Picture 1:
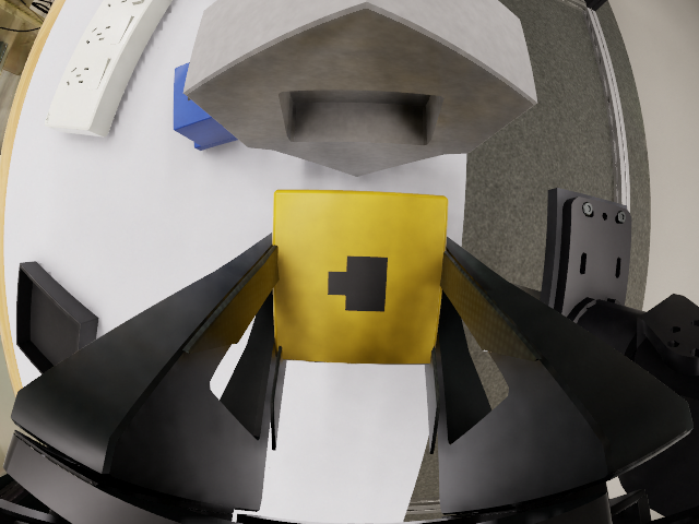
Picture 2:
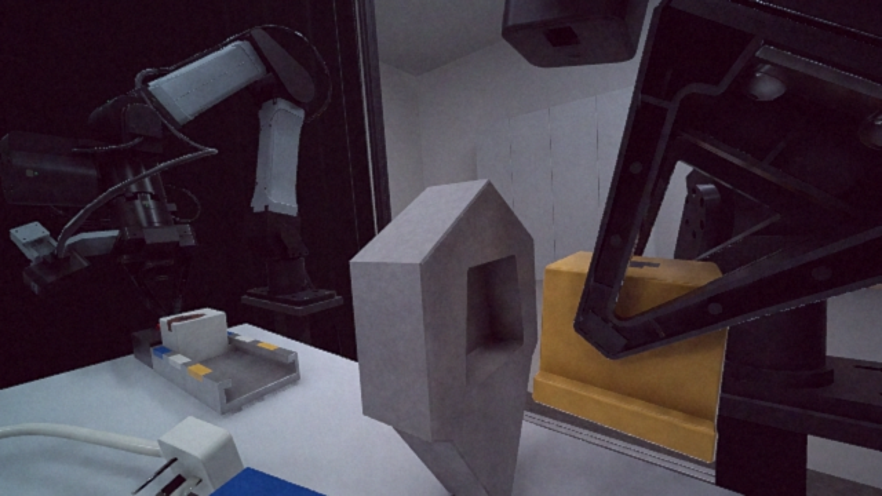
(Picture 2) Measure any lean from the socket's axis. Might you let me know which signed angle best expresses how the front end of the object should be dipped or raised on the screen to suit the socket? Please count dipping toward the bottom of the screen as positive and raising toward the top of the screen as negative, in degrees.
+5°
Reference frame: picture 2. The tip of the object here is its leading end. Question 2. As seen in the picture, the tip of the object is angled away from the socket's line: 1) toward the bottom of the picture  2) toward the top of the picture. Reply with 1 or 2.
2
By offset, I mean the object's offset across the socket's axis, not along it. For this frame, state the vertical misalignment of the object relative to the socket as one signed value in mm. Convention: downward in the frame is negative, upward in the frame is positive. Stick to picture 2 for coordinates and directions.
+2.3 mm
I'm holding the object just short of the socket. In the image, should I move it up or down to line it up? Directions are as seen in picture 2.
down
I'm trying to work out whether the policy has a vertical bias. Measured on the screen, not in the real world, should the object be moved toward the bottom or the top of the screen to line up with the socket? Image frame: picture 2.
Bottom
